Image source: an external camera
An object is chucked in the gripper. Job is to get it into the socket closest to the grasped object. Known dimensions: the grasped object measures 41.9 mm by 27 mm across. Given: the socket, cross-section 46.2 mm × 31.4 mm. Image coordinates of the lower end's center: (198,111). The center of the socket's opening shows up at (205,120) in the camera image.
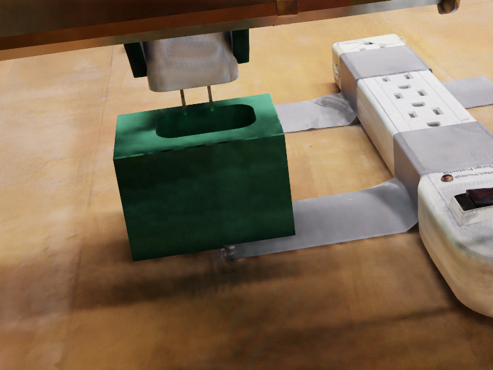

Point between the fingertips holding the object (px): (190,54)
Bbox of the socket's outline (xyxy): [155, 104, 256, 137]
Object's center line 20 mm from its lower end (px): (192,71)
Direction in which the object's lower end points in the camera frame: [0.12, 0.90, 0.41]
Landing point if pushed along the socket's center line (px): (199,113)
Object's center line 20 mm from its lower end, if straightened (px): (192,71)
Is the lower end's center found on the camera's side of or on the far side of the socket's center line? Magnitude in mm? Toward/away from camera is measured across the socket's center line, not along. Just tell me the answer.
9.9 mm to the far side
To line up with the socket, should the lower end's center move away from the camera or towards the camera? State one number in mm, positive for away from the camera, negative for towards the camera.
-9.9
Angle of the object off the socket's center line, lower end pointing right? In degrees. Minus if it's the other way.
0.0
